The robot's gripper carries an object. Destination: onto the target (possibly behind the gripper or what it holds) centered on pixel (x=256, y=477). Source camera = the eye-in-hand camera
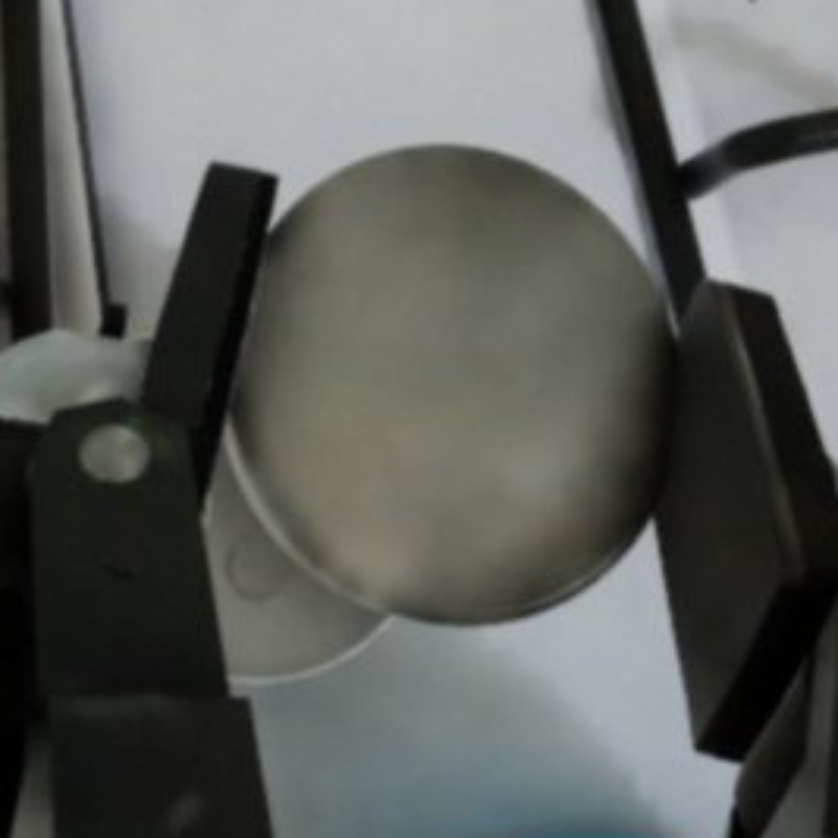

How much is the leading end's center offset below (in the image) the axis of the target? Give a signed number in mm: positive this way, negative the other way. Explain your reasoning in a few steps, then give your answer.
Leading end at (431, 384), target at (256, 477)
Gap along the axis ≈ 5.6 mm
Pushed straight on, it lands at (426, 386)
Its miss has a component of 91.2 px toward the top of the picture
Scale that way ≈ 9.87 px/mm
Offset = 91.2 / 9.87 = 9.2 mm
So: -9.2
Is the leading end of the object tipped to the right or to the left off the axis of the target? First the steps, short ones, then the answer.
Leading end at (431, 384)
10 mm back along its center line: (450, 373)
If it were straight, that would be at (441, 379)
The difference has a component of 9.2 px to the right
At about 10.14 px/mm, that's 9.2 / 10.14 = 0.9 mm
Its tail end leans asin(0.9 / 10) = 5° that way, so its leading end points to the left
So: left
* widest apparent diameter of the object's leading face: 451 px
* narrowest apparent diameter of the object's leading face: 416 px
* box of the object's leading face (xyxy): [218, 173, 638, 620]
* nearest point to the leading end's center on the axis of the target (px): (255, 478)
